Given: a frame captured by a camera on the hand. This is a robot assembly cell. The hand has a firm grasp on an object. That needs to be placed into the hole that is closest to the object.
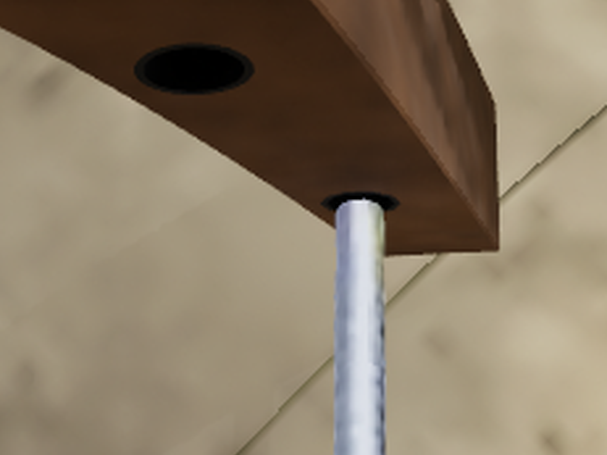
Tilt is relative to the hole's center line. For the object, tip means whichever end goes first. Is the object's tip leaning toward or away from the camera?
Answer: It's leaning away from the camera.
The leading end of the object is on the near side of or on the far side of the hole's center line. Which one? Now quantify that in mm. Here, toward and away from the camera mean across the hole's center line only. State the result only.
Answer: 8 mm to the near side
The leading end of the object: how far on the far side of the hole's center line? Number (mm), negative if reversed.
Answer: -8
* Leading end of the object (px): (359, 208)
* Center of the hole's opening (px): (360, 203)
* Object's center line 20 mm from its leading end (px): (360, 350)
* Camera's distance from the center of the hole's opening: 11.5 cm
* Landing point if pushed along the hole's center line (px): (359, 186)
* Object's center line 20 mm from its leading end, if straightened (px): (359, 356)
